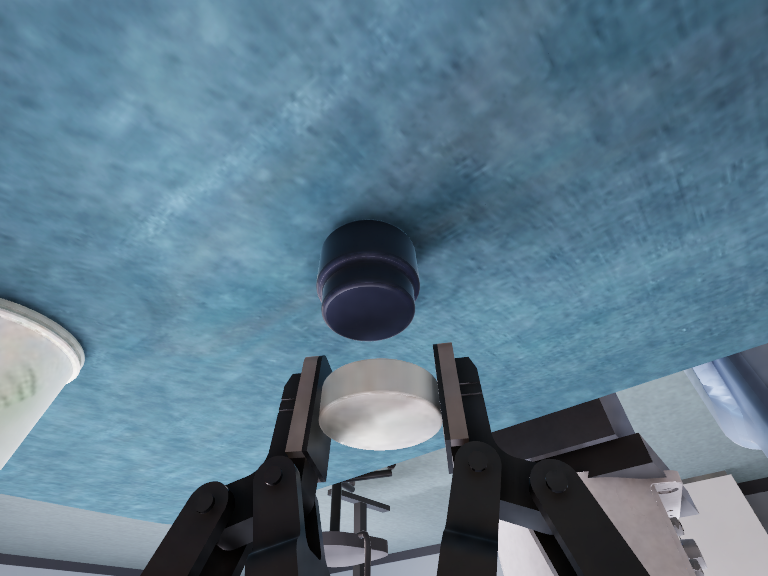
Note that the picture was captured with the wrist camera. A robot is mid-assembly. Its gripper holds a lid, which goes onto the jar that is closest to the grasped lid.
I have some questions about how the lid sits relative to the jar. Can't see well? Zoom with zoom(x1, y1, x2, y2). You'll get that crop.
zoom(260, 250, 510, 500)
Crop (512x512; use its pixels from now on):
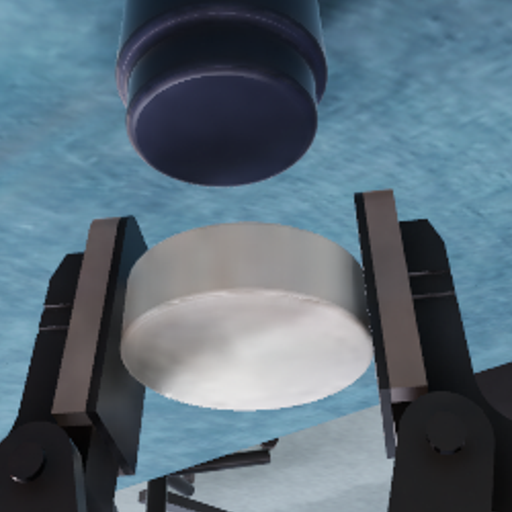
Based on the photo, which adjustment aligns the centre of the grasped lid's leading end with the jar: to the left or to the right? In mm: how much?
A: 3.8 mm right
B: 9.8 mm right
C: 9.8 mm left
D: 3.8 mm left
D
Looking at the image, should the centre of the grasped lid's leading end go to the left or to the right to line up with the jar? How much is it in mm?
3.8 mm left
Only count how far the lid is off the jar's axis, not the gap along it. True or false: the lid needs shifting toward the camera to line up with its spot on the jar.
True
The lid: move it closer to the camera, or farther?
Closer
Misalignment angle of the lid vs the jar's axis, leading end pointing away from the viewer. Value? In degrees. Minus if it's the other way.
+1
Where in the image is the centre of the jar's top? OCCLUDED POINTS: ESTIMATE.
(222, 134)
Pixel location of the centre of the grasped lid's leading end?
(247, 288)
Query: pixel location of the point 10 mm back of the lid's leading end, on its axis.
(247, 344)
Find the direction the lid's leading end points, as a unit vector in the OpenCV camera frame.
[-0.01, -0.71, 0.71]
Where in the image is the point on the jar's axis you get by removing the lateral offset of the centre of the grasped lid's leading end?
(222, 250)
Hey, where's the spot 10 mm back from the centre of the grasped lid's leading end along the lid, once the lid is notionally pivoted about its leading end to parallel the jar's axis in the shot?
(248, 345)
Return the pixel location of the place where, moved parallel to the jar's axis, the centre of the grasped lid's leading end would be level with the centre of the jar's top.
(243, 175)
